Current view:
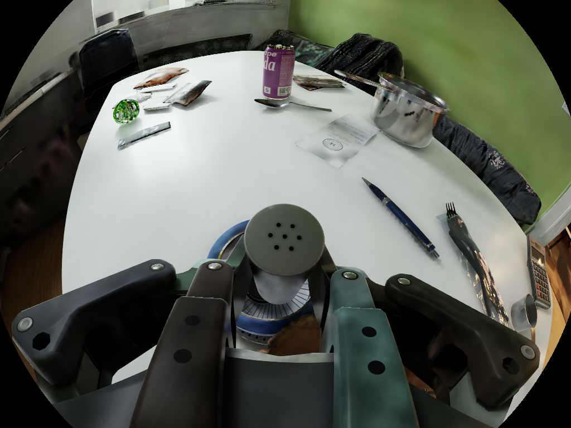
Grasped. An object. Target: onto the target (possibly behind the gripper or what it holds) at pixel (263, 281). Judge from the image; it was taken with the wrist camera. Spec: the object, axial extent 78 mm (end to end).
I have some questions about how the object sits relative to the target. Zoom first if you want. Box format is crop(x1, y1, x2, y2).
crop(190, 170, 360, 340)
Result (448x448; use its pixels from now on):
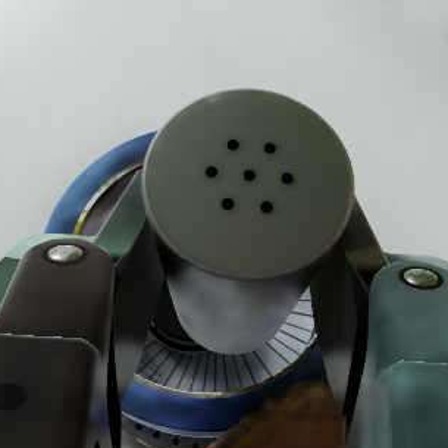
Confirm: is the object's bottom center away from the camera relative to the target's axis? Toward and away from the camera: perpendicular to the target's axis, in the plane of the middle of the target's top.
No
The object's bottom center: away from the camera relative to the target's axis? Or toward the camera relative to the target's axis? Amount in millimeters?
Toward, 4.7 mm
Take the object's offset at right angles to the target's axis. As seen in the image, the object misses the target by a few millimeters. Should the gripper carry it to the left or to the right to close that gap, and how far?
To the left, 11.4 mm
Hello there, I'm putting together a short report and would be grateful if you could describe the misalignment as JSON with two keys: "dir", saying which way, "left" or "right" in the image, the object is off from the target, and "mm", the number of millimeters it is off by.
{"dir": "right", "mm": 11.4}
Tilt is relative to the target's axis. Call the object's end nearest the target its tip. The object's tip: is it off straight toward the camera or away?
Away, by 5°.
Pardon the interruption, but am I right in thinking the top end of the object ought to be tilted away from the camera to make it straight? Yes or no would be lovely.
Yes
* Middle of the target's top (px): [192, 293]
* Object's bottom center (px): [231, 298]
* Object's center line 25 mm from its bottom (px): [235, 274]
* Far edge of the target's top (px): [196, 248]
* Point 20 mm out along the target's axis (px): [191, 270]
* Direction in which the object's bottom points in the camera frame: [-0.07, 0.53, 0.84]
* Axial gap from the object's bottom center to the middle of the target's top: 12.6 mm
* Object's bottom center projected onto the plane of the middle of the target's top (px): [229, 311]
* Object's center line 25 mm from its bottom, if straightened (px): [237, 266]
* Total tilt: 5 degrees
